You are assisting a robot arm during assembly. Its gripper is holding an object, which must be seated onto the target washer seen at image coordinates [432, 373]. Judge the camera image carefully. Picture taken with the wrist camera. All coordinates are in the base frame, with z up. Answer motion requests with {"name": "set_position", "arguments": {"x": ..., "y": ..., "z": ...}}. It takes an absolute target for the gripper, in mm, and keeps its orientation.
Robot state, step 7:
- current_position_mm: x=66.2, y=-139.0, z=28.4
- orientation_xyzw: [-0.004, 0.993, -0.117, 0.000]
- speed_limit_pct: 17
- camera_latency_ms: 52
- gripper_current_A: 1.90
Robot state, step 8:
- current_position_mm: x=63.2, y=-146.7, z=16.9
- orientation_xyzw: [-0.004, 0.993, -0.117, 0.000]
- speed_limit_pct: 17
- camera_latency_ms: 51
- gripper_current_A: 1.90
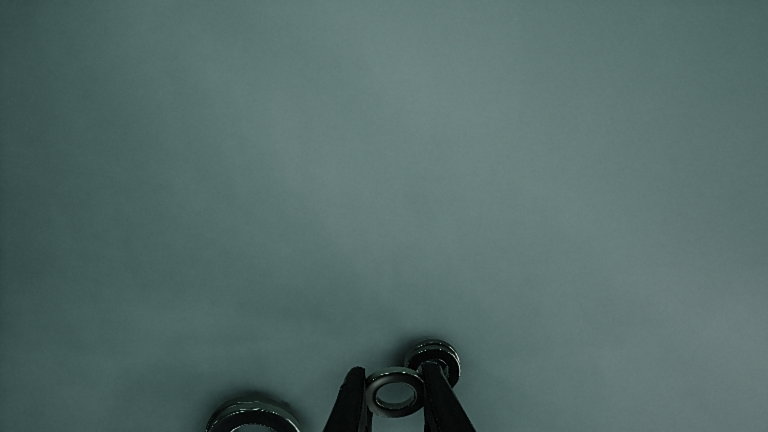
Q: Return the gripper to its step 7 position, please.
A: {"name": "set_position", "arguments": {"x": 66.2, "y": -139.0, "z": 28.4}}

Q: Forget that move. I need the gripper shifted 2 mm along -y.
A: {"name": "set_position", "arguments": {"x": 63.2, "y": -148.7, "z": 16.9}}

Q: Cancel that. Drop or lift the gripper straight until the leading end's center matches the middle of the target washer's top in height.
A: {"name": "set_position", "arguments": {"x": 63.2, "y": -146.7, "z": 0.6}}

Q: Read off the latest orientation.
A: [-0.004, 0.993, -0.117, 0.000]
